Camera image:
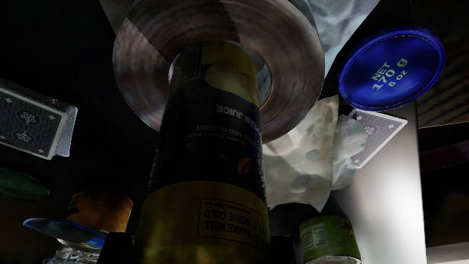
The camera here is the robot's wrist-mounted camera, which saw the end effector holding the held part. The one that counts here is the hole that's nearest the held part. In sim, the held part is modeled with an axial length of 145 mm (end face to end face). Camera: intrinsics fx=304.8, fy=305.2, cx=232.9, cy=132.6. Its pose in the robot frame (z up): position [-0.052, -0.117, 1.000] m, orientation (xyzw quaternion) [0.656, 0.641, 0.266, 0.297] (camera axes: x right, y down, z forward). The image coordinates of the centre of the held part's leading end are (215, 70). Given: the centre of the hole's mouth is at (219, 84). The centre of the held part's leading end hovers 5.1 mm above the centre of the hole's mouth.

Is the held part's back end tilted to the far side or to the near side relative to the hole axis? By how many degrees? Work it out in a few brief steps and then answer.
If it were straight, the held part would be seen about 36° from end-on
It's seen about 36° from end-on
Its back end leans 36 - 36 = 0°
Answer: 0 deg
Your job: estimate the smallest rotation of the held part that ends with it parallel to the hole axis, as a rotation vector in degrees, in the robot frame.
[2, -1, 0]
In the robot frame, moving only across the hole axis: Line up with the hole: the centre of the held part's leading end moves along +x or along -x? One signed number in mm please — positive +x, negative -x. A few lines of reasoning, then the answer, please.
Move right ≈ 3.8 mm, along [0.16, 0.99, 0.00]
Move to the far side ≈ 16.4 mm, along [0.99, -0.16, 0.00]
x: 3.8 × 0.16 + 16.4 × 0.99 = 16.8 mm
Answer: 16.8
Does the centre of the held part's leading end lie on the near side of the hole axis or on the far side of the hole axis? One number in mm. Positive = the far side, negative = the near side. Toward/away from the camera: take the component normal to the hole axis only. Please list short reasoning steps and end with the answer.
Leading end at (215, 70), hole at (219, 84)
Gap along the axis ≈ 5.1 mm
Pushed straight in, it lands at (216, 65)
Its miss has a component of 18.6 px to the near side
Scale that way ≈ 1.13 px/mm
Offset = 18.6 / 1.13 = 16.5 mm
Answer: -16.5
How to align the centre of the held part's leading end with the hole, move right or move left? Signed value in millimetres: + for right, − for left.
3.8
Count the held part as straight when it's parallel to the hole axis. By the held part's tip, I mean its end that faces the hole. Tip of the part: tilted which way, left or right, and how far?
2° to the left
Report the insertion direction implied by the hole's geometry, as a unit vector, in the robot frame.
[0.00, 0.00, -1.00]
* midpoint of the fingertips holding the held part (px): (202, 239)
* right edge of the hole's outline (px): (269, 91)
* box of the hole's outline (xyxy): [168, 39, 270, 121]
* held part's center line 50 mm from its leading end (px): (212, 121)
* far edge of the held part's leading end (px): (212, 97)
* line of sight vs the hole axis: 38 deg
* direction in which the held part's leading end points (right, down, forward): [0.00, -0.74, 0.68]
